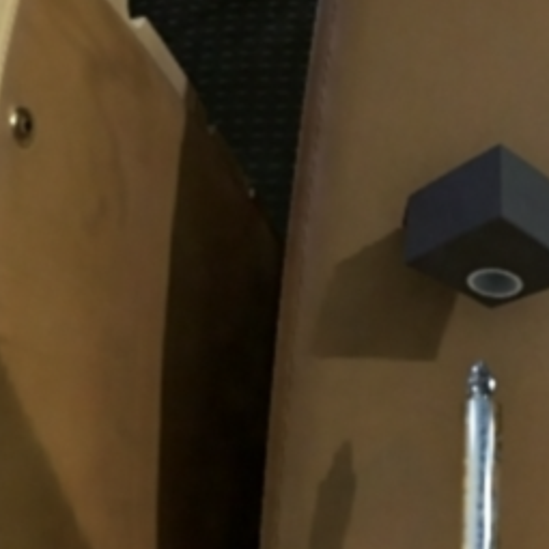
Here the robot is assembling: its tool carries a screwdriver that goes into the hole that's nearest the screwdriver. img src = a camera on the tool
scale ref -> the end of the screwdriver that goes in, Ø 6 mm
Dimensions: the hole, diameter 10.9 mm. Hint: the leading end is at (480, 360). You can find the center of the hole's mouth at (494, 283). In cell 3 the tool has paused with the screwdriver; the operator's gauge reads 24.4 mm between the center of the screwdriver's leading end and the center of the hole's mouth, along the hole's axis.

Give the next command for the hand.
Swing the screwdriver's rear end 3° left and 4° towards the camera, pivoting on its leading end. Shift the screwdriver 2.8 mm right and 3.2 mm away from the camera. Then push it straight in.
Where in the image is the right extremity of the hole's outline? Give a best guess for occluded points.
(517, 285)
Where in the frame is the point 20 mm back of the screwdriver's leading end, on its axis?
(480, 440)
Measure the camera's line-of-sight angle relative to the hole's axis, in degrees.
57
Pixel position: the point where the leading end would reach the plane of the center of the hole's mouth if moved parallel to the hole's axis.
(483, 275)
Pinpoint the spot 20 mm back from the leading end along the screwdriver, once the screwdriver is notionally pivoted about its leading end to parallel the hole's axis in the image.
(475, 438)
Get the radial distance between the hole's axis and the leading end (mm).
4.3
